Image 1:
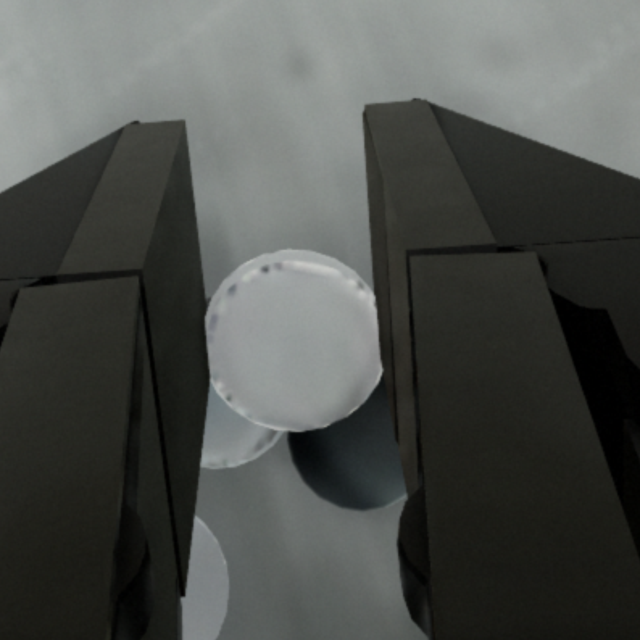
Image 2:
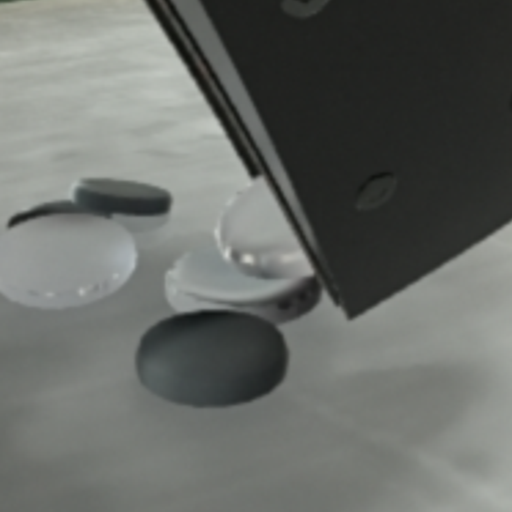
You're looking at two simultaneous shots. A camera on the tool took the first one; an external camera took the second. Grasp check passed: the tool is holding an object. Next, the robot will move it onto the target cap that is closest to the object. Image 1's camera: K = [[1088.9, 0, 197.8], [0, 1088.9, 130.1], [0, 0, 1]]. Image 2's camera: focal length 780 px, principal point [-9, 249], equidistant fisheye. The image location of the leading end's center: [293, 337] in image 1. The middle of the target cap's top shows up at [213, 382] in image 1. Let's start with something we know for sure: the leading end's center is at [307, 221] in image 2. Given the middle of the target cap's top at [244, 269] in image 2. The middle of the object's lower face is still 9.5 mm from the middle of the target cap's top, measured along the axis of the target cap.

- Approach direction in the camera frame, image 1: [0.15, 0.16, 0.98]
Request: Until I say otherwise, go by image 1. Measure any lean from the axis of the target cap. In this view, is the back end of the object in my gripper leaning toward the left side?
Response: No
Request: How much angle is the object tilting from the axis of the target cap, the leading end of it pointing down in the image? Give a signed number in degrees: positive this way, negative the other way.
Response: -19
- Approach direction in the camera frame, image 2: [0.15, 0.92, 0.37]
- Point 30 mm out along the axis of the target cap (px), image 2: [231, 16]
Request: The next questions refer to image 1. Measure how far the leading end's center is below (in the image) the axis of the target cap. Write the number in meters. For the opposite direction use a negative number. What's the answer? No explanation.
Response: -0.0053
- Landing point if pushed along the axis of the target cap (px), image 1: [299, 335]
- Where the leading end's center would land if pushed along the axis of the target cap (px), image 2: [305, 302]
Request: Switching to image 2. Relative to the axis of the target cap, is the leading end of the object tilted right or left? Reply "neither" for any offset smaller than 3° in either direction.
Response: Right
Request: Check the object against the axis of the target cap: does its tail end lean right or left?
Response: Left
